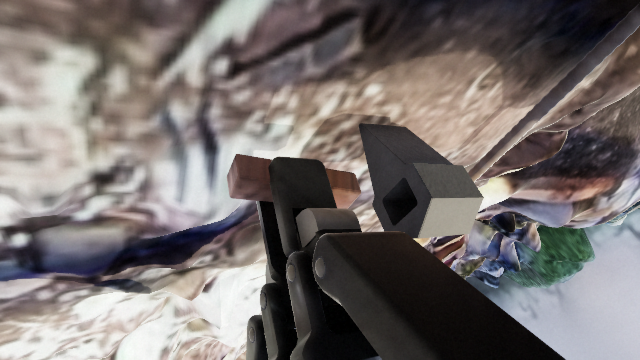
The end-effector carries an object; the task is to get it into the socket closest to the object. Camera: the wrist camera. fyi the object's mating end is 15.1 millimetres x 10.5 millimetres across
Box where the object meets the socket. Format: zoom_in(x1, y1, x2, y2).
zoom_in(180, 30, 450, 300)
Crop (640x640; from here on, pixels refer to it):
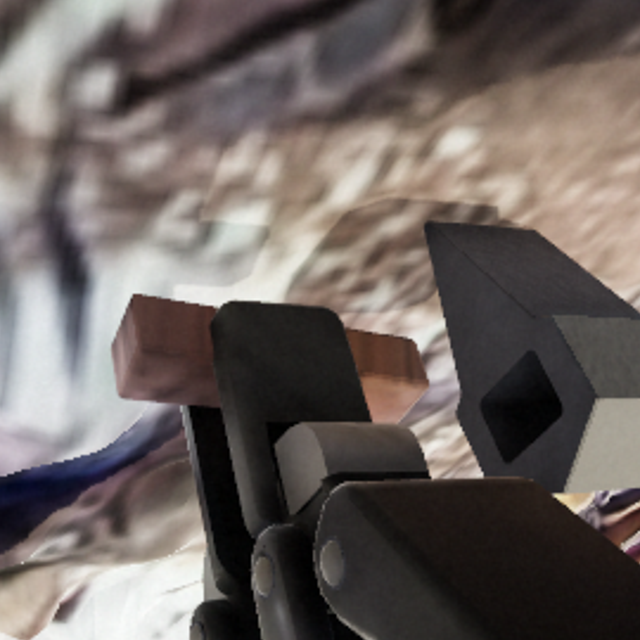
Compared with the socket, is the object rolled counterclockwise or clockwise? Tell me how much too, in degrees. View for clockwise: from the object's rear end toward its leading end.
3° clockwise
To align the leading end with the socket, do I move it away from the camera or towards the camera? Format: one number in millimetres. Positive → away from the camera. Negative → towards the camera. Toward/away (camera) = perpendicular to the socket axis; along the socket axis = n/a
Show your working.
Leading end at (407, 385), socket at (519, 407)
Gap along the axis ≈ 22.8 mm
Pushed straight in, it lands at (501, 385)
Its miss has a component of 16.9 px away from the camera
Scale that way ≈ 3.72 px/mm
Offset = 16.9 / 3.72 = 4.5 mm
So: -4.5
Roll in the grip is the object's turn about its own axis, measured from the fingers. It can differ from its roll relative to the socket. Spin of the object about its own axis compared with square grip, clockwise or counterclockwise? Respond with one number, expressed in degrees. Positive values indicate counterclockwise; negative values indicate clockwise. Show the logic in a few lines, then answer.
Across its leading end, its midline runs from (401, 362) to (414, 409)
Square in the fingers, that would run from (401, 362) to (414, 409)
So it's rolled about 0°
So: 0
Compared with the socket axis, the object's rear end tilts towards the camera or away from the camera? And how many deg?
4° away
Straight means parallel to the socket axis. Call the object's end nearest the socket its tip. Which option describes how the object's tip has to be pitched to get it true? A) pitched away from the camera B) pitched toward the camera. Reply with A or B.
A
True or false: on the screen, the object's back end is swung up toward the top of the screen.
True
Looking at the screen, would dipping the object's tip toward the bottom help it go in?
No
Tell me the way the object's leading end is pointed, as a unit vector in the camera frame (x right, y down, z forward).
[0.87, 0.11, 0.47]
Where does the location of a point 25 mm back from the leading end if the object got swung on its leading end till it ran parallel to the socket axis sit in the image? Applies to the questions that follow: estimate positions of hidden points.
(287, 385)
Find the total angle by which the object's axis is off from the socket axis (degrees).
7
